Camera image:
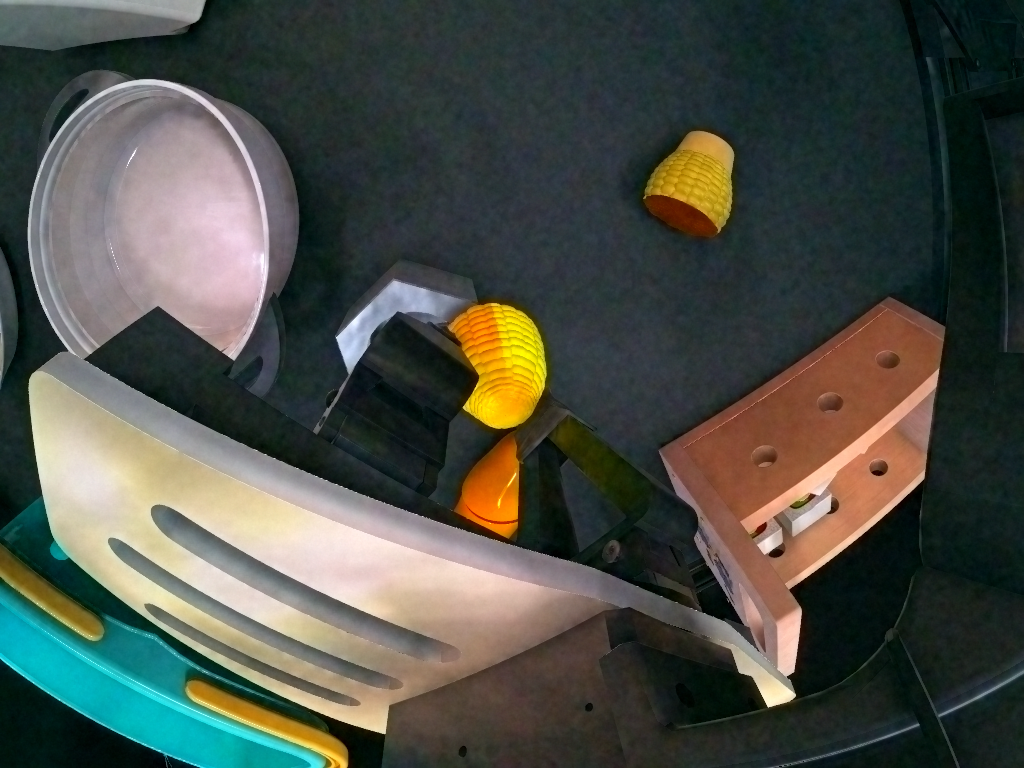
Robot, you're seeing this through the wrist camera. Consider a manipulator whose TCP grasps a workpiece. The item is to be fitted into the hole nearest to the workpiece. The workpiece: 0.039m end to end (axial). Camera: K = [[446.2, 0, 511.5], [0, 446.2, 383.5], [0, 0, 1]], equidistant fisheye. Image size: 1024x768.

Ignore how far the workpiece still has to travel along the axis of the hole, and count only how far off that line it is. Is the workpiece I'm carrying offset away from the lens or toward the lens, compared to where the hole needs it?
It's offset toward the lens.
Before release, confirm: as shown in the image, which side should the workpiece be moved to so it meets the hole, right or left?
Left
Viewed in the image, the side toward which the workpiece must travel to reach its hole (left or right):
Left
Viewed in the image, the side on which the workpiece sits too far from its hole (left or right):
Right
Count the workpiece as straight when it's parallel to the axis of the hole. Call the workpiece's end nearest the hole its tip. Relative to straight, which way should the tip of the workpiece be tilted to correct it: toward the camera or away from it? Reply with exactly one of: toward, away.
away
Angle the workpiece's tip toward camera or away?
away
